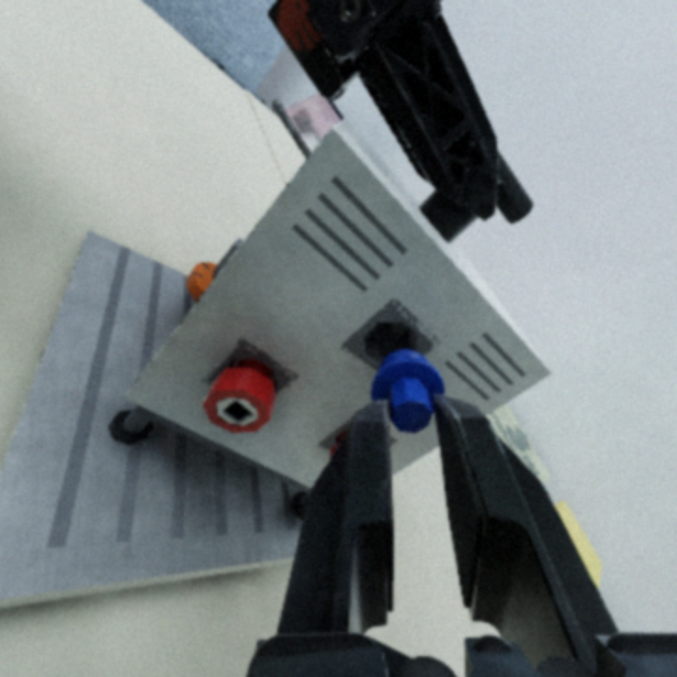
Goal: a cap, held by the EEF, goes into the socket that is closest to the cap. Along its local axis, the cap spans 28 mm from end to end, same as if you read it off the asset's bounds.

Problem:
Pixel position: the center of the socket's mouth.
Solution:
[389, 344]

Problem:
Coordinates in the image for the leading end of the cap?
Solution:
[404, 370]

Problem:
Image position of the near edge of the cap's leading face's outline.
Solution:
[400, 348]

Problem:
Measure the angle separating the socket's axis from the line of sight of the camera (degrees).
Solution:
34°

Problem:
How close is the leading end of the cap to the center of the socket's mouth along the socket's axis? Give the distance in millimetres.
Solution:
13.4 mm

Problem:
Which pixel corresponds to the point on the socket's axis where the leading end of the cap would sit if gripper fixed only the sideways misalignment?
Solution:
[392, 366]

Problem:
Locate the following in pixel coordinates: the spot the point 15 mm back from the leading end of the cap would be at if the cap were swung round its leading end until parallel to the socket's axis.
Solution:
[409, 399]

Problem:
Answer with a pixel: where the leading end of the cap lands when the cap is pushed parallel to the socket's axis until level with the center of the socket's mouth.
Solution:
[400, 348]

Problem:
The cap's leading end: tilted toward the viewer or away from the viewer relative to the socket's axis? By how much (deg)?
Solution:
away, 10°

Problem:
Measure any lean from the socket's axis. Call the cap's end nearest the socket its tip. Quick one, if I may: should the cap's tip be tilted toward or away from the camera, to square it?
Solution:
Toward

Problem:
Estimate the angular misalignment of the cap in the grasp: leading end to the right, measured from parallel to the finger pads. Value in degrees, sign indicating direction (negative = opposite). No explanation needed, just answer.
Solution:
-1

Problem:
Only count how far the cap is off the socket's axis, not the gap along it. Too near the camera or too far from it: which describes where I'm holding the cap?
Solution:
Too far from it.

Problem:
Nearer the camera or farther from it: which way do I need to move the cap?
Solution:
Nearer the camera.
